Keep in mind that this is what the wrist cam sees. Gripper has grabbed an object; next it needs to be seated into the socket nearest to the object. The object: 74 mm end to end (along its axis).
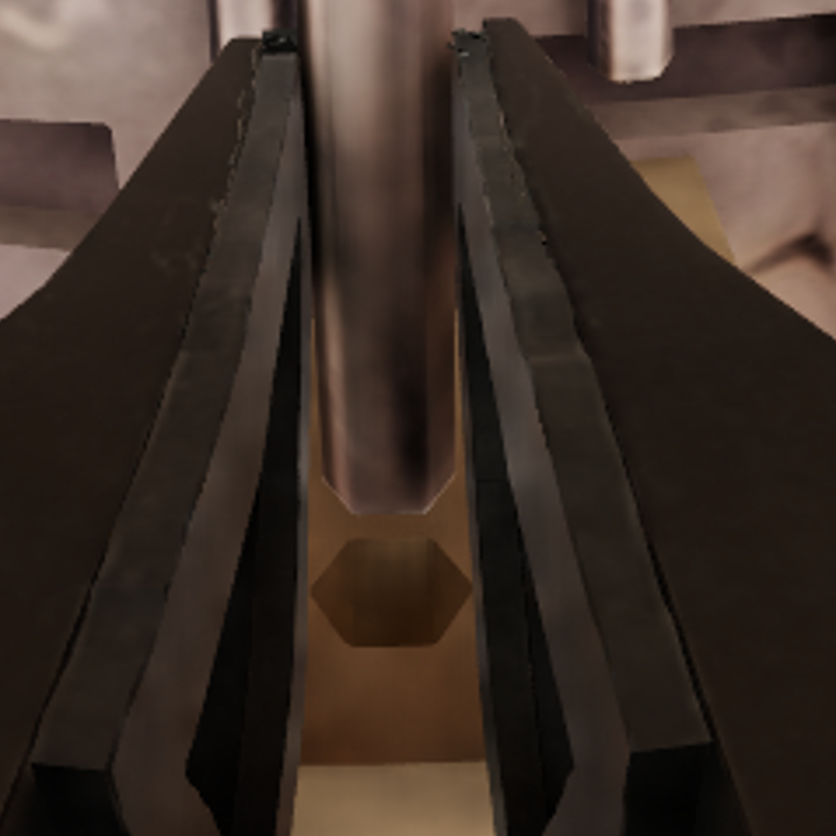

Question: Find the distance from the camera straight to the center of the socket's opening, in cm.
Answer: 13.2 cm

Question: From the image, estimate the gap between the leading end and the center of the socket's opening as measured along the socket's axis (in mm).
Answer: 16

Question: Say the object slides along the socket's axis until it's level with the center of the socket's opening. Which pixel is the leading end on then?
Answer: [392, 592]

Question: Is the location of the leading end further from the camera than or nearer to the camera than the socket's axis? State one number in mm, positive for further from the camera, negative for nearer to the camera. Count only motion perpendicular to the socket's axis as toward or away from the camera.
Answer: 0

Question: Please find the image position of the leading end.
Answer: [389, 483]

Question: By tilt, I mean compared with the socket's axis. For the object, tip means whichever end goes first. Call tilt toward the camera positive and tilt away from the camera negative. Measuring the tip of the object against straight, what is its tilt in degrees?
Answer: +6°

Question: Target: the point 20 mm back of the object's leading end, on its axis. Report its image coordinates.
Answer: [383, 299]

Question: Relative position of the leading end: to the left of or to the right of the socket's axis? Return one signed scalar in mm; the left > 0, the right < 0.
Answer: 0

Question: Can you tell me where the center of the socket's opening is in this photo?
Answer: [391, 590]
